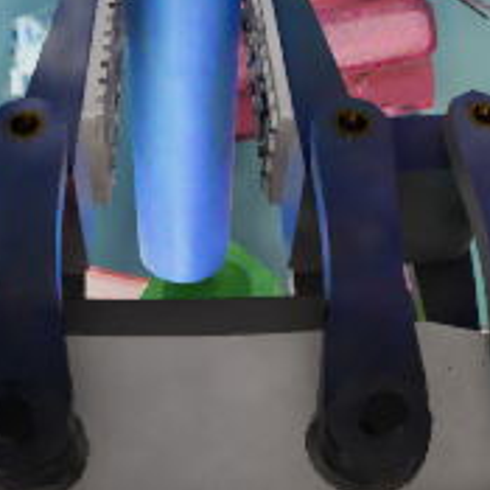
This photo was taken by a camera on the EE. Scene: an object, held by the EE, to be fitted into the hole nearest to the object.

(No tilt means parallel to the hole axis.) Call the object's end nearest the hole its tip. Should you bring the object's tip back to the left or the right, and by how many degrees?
The right, 9°
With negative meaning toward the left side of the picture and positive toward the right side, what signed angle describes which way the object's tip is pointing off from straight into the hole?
-9°
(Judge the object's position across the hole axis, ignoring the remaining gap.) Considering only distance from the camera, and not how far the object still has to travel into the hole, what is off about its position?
It is too far from the camera
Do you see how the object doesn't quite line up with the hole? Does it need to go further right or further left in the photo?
It needs to go further right.
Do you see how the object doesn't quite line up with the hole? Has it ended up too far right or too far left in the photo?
It's ended up too far left.
